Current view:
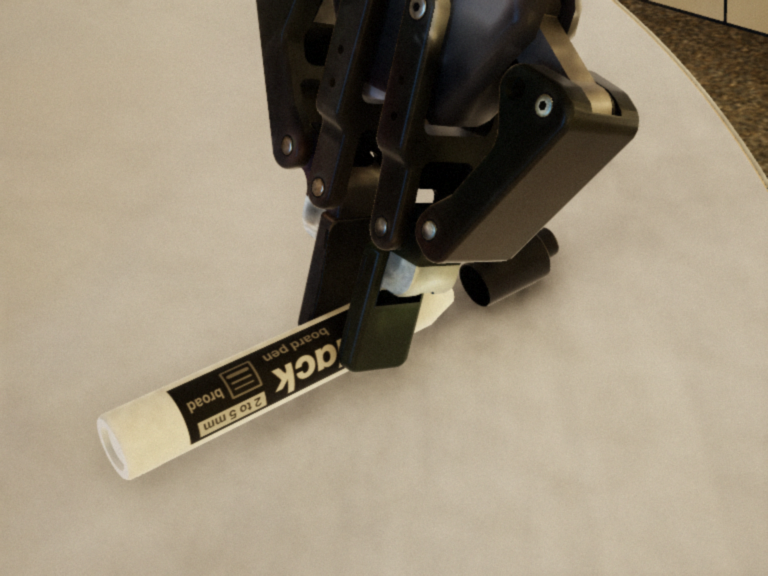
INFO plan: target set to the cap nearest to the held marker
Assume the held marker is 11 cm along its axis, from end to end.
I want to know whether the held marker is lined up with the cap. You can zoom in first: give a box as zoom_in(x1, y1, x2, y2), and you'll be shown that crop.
zoom_in(400, 200, 530, 330)
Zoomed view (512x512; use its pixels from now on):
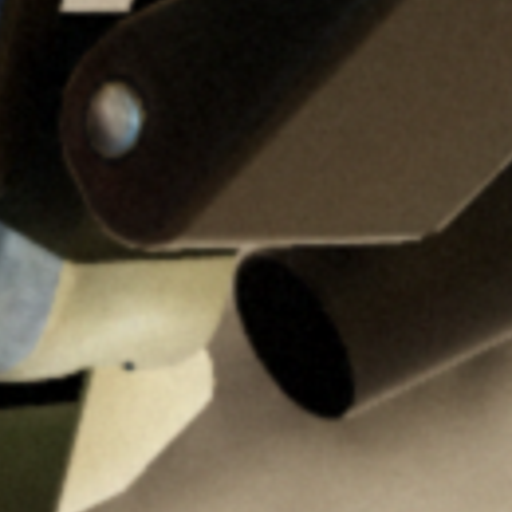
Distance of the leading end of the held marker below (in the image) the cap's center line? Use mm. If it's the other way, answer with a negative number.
-3.1
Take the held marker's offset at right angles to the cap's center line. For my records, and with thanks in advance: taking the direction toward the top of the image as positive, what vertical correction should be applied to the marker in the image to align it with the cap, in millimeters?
-3.1 mm
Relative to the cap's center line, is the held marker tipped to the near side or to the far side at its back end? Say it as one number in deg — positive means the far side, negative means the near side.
-5.1
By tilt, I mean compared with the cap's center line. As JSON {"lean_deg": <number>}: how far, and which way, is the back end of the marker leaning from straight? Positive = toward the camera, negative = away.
{"lean_deg": 5.1}
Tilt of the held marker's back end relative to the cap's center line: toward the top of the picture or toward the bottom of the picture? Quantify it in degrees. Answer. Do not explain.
up, 4.9°
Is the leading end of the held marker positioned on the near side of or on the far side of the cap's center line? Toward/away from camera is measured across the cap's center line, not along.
near side
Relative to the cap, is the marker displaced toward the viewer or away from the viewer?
Toward the viewer
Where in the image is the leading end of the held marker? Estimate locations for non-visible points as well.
(180,357)
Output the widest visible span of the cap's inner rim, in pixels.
185 px
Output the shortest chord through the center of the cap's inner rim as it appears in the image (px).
83 px
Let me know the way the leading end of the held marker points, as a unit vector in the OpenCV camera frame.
[0.80, -0.37, 0.47]
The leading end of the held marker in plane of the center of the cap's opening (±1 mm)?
no
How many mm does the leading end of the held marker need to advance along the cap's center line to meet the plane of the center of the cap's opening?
10.8 mm
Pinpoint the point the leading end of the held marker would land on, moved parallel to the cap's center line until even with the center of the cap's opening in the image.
(289,292)
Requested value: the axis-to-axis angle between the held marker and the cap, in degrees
7.1°
